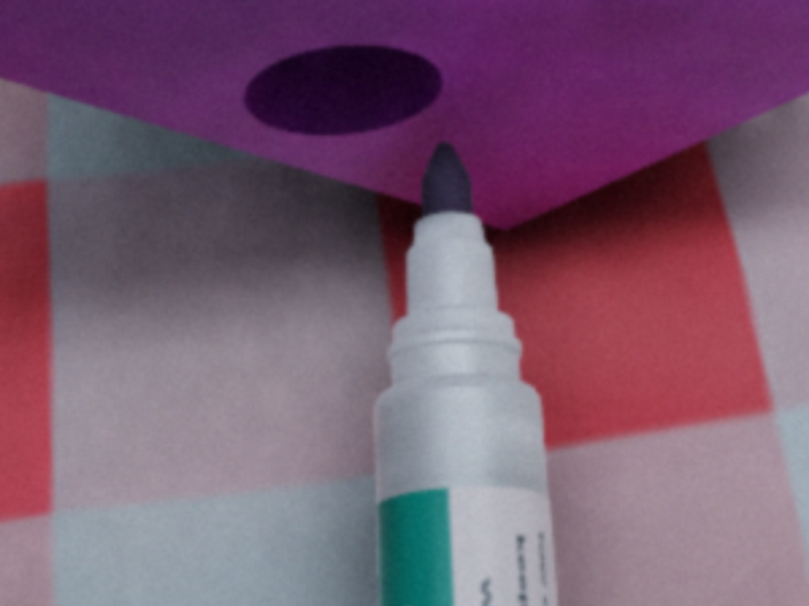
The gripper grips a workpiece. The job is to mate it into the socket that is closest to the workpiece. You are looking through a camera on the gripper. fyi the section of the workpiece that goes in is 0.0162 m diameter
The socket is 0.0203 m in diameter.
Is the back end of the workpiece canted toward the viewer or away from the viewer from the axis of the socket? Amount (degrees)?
Away, 2 degrees

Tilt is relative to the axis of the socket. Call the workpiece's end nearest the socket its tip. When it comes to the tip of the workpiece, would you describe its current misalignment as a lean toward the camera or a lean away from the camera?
Toward

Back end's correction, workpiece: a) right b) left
a

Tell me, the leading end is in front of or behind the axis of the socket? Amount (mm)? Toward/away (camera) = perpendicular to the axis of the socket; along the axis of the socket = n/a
Behind, 8.3 mm

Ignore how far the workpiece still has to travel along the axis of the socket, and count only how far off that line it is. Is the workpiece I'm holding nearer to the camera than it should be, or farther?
It's farther than it should be.

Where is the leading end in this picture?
(444, 143)

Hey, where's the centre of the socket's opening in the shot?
(343, 92)

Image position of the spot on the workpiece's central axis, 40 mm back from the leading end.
(464, 548)

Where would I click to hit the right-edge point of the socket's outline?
(442, 81)

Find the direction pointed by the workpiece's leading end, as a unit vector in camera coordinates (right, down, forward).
[-0.03, -0.85, 0.52]

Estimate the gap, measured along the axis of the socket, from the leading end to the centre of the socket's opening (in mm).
3.1 mm

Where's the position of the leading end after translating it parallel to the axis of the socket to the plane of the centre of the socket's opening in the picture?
(440, 116)
